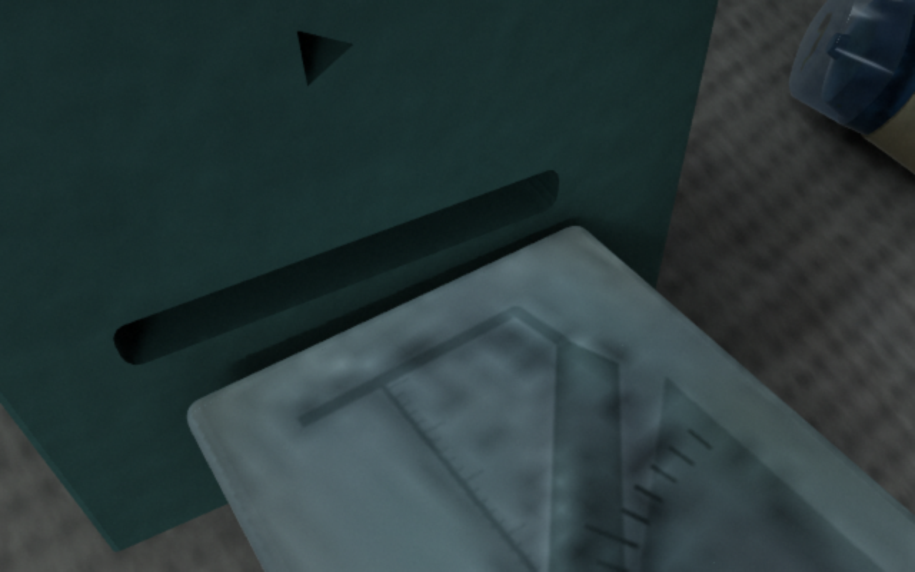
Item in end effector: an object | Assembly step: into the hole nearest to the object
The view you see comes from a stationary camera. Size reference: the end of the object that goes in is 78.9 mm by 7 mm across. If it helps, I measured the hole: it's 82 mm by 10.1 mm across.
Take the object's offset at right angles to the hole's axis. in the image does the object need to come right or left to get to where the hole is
left
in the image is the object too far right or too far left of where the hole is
too far right
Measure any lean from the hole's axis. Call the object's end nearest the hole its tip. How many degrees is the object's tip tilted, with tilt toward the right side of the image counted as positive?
-6.0°
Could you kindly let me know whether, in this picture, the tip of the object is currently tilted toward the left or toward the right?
The tip is tilted toward the left.
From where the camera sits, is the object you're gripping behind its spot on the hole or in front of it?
Behind
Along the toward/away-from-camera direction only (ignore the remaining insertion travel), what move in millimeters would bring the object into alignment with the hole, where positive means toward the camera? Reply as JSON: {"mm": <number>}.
{"mm": 8}
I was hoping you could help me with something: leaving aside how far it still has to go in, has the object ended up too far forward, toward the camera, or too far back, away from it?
back
